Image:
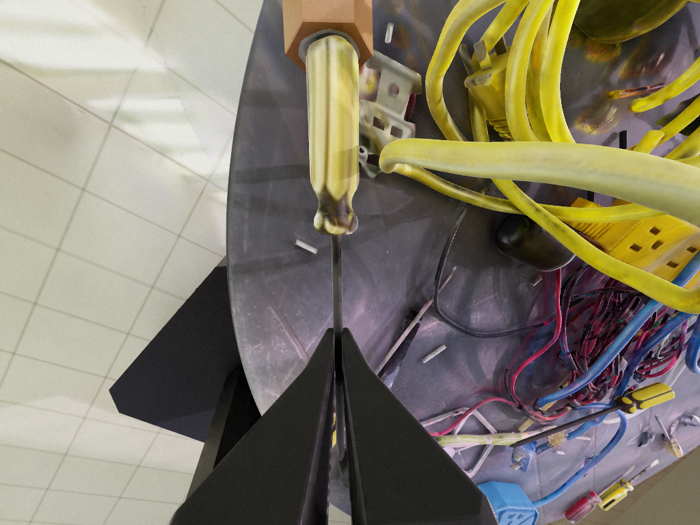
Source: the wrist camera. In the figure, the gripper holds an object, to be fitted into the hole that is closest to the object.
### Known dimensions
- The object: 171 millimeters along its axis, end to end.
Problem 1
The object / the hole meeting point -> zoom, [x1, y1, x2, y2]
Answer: [170, 0, 490, 320]
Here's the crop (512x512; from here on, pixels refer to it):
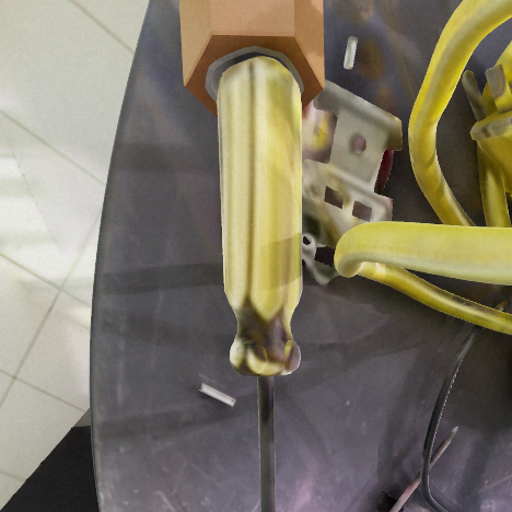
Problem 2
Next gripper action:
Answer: Tilt the object's tail end 4° toward the viewer, pivoting on its leading end. Move the object 1 mm to the left and 5 mm away from the viewer. Then guide it straight in.
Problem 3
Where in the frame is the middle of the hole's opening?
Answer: (254, 88)
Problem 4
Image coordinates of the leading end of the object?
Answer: (258, 72)
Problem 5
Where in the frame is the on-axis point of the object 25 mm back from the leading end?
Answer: (261, 197)
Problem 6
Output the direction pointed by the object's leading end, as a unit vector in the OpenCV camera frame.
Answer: [-0.01, -0.98, -0.18]
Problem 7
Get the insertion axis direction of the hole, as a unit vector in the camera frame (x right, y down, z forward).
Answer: [-0.03, -0.99, -0.10]
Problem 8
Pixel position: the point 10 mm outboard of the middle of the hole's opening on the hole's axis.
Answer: (256, 135)
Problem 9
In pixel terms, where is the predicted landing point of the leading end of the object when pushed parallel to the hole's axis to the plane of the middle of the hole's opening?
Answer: (258, 71)
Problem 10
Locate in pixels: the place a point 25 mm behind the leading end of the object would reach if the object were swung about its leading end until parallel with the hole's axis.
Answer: (262, 194)
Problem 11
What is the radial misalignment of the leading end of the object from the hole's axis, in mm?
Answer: 5 mm
